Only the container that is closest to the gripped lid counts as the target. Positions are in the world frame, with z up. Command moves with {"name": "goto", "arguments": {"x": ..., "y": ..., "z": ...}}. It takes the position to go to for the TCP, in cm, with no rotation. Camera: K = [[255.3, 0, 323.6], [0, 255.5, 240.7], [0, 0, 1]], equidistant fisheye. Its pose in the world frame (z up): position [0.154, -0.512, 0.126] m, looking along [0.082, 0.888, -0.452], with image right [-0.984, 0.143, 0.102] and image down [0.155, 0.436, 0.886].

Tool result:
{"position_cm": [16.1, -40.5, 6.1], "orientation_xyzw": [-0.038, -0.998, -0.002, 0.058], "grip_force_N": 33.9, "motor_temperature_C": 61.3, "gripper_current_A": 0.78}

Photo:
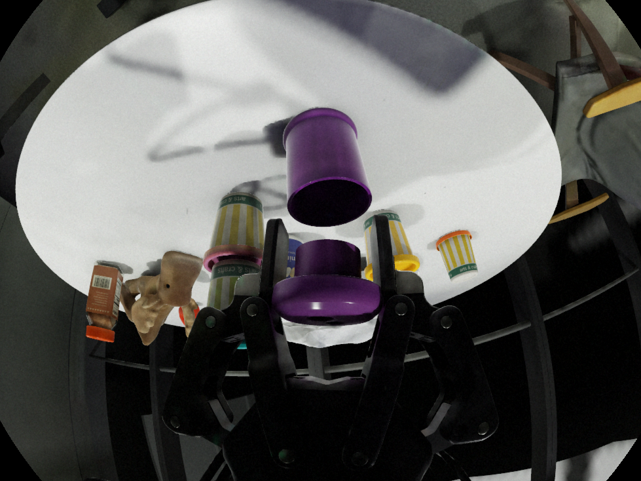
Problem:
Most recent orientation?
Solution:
[-0.038, -0.998, -0.002, 0.058]
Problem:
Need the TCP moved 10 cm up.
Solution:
{"name": "goto", "arguments": {"x": 16.1, "y": -40.5, "z": 16.1}}
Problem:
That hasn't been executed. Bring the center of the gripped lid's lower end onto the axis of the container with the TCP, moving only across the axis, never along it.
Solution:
{"name": "goto", "arguments": {"x": 15.7, "y": -40.5, "z": 6.1}}
